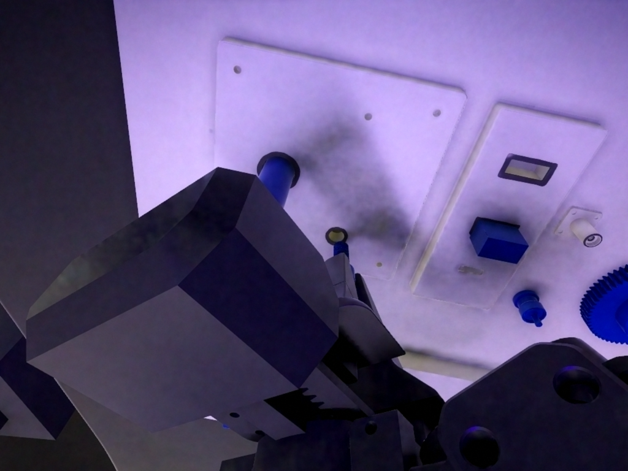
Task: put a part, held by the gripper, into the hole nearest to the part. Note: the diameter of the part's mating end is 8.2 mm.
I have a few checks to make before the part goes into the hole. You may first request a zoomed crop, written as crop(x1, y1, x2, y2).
crop(300, 200, 400, 300)
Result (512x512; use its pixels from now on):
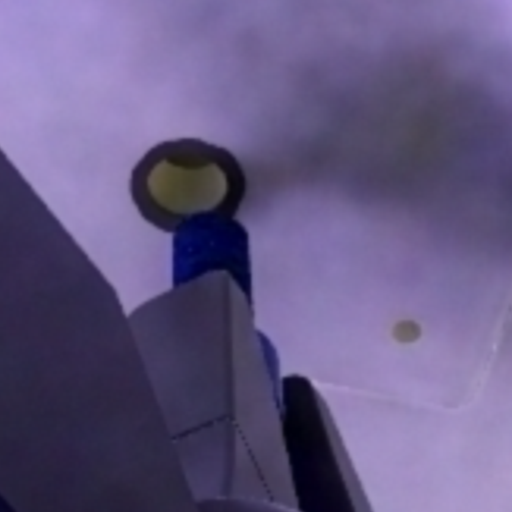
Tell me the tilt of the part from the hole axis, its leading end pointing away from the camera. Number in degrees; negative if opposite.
-1
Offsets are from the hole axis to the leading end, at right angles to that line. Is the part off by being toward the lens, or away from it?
Away from the lens, 3 mm.
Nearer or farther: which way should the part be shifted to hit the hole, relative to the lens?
Nearer
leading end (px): (210, 238)
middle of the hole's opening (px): (187, 187)
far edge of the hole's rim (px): (185, 219)
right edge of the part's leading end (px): (248, 239)
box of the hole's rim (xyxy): [147, 154, 227, 219]
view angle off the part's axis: 38°
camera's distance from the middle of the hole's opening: 20.7 cm
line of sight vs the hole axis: 35°
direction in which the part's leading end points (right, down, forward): [0.04, -0.59, 0.80]
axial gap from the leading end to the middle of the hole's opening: 5 mm
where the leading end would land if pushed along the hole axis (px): (212, 209)
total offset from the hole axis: 4 mm
